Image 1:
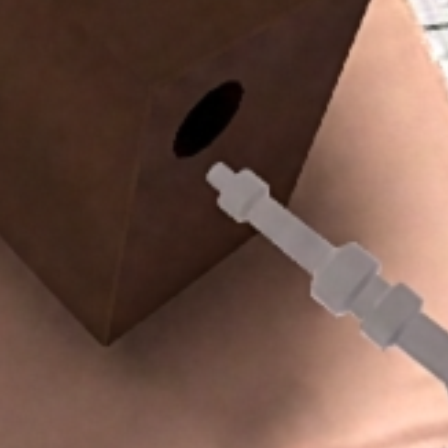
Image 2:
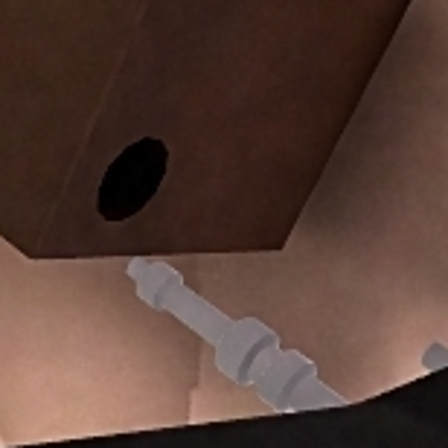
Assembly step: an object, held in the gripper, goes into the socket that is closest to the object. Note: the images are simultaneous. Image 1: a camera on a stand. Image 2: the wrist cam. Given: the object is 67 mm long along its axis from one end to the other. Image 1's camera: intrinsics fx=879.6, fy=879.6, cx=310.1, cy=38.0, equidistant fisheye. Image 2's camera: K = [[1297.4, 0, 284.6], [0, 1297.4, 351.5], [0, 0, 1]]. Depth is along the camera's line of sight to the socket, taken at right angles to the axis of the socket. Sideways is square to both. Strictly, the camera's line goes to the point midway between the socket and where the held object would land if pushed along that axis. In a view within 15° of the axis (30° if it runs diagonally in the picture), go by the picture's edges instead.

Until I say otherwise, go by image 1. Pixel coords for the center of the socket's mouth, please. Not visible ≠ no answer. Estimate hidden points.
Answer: x=208, y=119
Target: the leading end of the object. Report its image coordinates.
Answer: x=214, y=171
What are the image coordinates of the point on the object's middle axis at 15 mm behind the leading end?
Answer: x=337, y=272
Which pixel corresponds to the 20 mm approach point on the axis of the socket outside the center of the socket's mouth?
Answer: x=356, y=245
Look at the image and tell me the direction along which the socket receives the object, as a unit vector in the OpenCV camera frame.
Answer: [-0.74, -0.57, 0.36]
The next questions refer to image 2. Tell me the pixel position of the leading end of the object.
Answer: x=134, y=266
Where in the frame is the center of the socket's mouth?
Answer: x=133, y=180
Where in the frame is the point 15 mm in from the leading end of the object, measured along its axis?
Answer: x=240, y=345
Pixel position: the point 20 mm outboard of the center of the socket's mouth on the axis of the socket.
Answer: x=273, y=283
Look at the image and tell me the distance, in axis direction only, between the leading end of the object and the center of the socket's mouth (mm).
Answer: 6.4
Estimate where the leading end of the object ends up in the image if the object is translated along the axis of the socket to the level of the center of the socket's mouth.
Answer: x=91, y=233
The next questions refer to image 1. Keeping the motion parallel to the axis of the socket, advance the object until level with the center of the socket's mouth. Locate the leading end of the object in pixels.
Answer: x=167, y=129
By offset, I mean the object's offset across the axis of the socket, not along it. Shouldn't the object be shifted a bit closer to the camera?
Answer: No
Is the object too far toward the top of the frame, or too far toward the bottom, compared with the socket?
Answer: Too far toward the bottom
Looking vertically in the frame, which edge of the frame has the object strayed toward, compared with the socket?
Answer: The bottom edge
